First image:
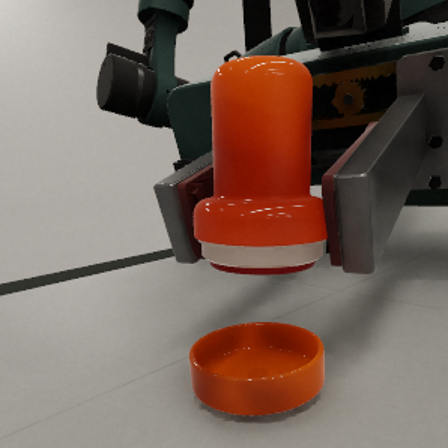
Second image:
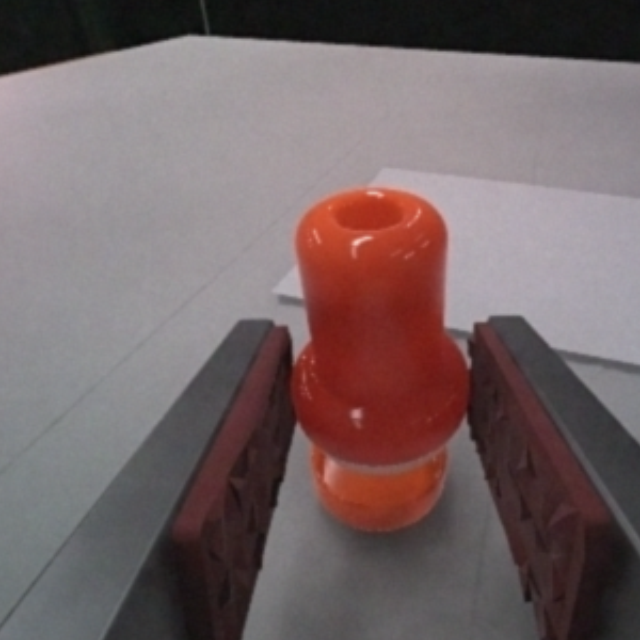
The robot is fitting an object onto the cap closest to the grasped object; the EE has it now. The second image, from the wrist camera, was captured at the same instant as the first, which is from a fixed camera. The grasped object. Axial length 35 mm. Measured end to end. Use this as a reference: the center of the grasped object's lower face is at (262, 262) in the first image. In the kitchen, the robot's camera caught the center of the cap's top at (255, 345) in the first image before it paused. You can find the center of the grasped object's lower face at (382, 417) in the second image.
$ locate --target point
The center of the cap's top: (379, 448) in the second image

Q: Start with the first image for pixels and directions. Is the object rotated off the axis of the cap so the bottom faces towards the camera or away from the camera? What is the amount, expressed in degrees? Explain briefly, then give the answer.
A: Bottom at (262, 262)
30 mm back along its center line: (261, 97)
If it were straight, that would be at (251, 98)
The difference has a component of 0.1 px towards the camera
At about 1.01 px/mm, that's 0.1 / 1.01 = 0.1 mm
Its back end leans asin(0.1 / 30) = 0° that way
Answer: 0 degrees

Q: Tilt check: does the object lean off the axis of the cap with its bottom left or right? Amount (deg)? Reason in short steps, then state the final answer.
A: Bottom at (262, 262)
30 mm back along its center line: (261, 97)
If it were straight, that would be at (251, 98)
The difference has a component of 9.9 px right
At about 5.64 px/mm, that's 9.9 / 5.64 = 1.8 mm
Its back end leans asin(1.8 / 30) = 3° that way, so its bottom points left
Answer: 3 degrees left

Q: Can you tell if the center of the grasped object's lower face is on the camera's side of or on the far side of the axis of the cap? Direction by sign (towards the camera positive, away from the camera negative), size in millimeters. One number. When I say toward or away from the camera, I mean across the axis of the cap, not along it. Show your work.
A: The first image: bottom at (262, 262), cap at (255, 345)
The second image: bottom at (382, 417), cap at (379, 448)
Let g be the gap along the axis, d the offset away from the first image's camera, and s the offset to the right in the first image
s ≈ 2.3 mm
In the first image it looks 15.7 mm out along the axis: 0.91 g + 0.41 d - 0.01 s = 15.7
In the second image it looks 4.7 mm out along the axis: 0.61 g - 0.69 d - 0.38 s = 4.7
Solving: g = 15.0 mm, d = 5.1 mm
Answer: -5.1
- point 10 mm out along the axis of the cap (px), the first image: (252, 295)
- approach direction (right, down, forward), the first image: [0.07, 0.97, 0.21]
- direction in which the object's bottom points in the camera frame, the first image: [0.01, 0.98, 0.21]
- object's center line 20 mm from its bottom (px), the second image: (376, 318)
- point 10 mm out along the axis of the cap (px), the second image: (379, 411)
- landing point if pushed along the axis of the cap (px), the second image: (381, 474)
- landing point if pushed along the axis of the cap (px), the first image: (266, 334)
